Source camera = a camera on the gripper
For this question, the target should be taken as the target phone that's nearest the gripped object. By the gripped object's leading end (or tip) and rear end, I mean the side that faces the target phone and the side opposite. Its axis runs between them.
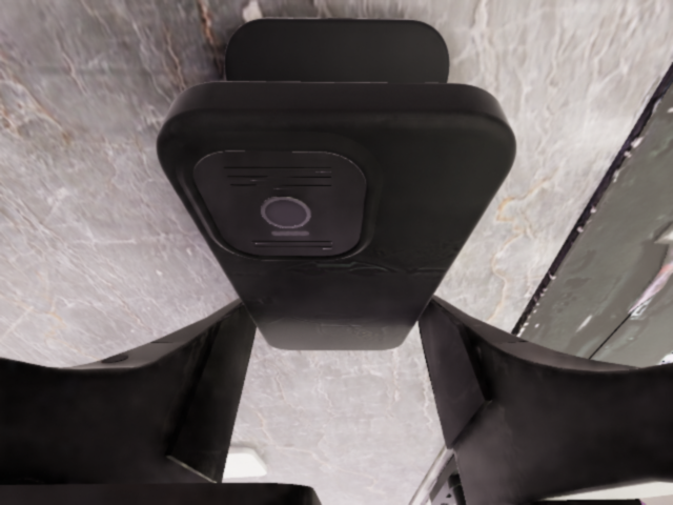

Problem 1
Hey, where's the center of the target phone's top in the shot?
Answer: [335, 227]
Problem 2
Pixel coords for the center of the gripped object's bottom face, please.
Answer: [335, 269]
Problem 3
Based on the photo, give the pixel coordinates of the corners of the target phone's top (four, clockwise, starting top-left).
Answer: [217, 24], [456, 26], [396, 332], [273, 331]
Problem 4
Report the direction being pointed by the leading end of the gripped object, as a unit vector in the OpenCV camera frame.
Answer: [0.00, -0.84, 0.54]
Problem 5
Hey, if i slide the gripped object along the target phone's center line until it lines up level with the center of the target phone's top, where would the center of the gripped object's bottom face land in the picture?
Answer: [335, 233]
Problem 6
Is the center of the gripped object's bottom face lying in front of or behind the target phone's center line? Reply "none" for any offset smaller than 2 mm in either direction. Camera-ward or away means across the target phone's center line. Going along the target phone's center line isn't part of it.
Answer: Behind
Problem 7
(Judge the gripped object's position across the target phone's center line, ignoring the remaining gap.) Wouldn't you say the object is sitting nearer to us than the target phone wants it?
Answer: No
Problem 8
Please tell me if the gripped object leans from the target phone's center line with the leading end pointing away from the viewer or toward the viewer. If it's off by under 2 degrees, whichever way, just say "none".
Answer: Toward
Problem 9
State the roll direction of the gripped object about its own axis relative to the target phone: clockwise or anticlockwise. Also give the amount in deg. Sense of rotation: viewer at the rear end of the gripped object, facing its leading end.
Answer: 0 degrees
